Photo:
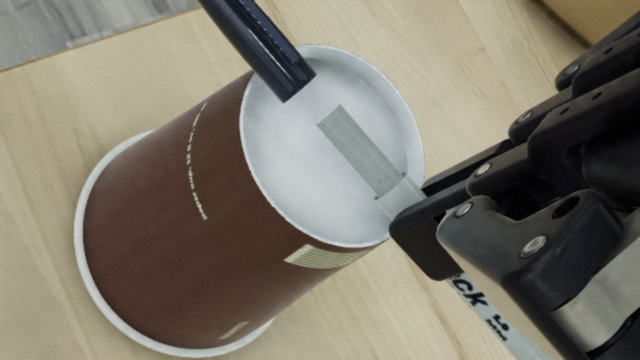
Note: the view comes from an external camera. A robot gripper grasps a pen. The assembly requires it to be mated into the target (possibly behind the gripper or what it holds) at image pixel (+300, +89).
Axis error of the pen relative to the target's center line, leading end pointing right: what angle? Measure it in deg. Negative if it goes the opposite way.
-0.4

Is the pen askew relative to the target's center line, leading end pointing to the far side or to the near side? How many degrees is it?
0.0°

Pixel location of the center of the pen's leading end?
(327, 114)

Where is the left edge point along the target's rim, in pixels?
(285, 102)

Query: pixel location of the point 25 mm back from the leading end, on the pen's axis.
(386, 181)

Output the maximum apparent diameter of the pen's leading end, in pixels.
32 px

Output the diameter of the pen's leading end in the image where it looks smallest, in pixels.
2 px

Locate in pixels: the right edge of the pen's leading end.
(339, 103)

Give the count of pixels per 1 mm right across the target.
3.7

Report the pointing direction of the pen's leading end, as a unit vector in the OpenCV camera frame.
[-0.66, -0.75, -0.12]

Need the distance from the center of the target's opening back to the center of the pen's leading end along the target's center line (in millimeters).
10.1 mm

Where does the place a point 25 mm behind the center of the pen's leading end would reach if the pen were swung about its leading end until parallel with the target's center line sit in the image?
(385, 182)

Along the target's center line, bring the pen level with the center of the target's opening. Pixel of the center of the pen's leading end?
(303, 86)

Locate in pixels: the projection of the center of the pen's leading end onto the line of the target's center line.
(324, 117)
